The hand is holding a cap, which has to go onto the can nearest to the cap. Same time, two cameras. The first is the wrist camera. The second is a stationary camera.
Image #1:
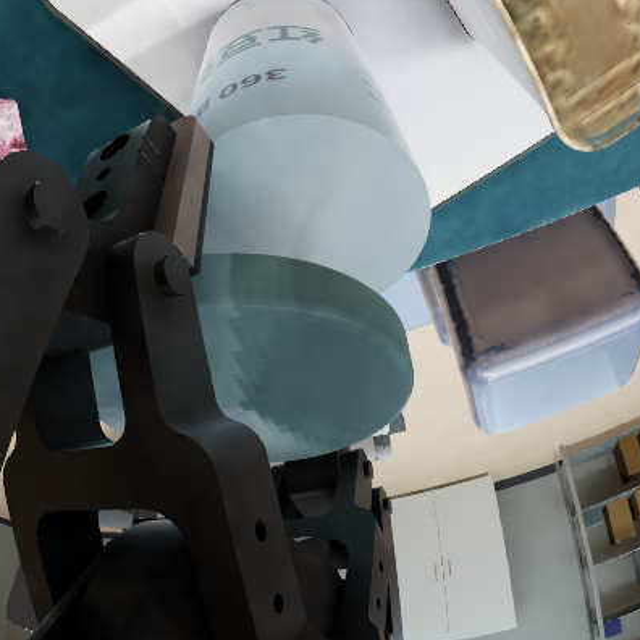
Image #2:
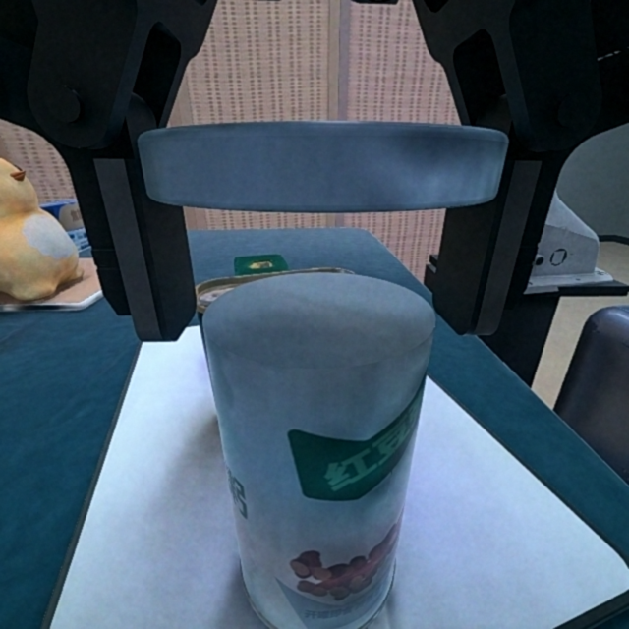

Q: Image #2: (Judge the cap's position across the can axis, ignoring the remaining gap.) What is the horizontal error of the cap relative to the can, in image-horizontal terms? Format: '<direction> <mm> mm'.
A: right 0.7 mm
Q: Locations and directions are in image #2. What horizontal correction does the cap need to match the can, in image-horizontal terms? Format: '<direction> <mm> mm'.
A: left 0.7 mm
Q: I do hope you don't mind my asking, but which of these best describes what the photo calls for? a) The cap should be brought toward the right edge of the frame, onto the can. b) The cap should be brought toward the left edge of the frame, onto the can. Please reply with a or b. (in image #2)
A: b
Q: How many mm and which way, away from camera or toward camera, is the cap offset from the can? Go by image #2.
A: 14.2 mm toward the camera.
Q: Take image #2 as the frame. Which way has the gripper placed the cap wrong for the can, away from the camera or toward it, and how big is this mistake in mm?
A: Toward the camera, 14.2 mm.
